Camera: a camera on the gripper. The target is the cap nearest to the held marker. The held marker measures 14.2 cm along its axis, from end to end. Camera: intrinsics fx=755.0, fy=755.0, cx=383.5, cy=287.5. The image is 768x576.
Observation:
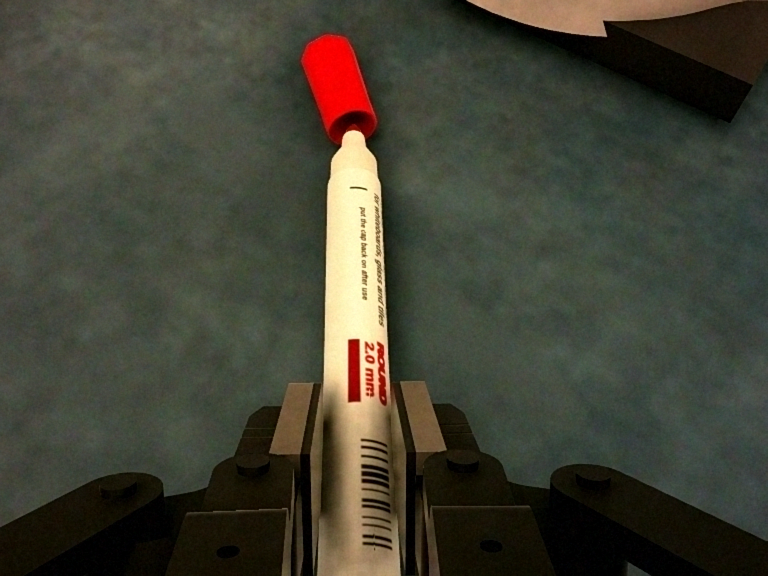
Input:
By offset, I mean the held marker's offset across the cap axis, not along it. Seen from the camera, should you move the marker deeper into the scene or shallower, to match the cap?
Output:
Deeper
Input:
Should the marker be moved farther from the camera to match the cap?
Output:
Yes
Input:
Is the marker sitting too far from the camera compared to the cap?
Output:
No
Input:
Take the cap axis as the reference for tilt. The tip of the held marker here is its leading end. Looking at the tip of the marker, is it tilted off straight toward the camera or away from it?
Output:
Away
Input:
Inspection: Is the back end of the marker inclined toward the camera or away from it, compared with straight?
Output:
The back end is inclined 12° toward the camera.
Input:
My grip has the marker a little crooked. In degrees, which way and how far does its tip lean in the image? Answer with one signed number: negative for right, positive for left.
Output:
-12°
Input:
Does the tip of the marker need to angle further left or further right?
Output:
Further left
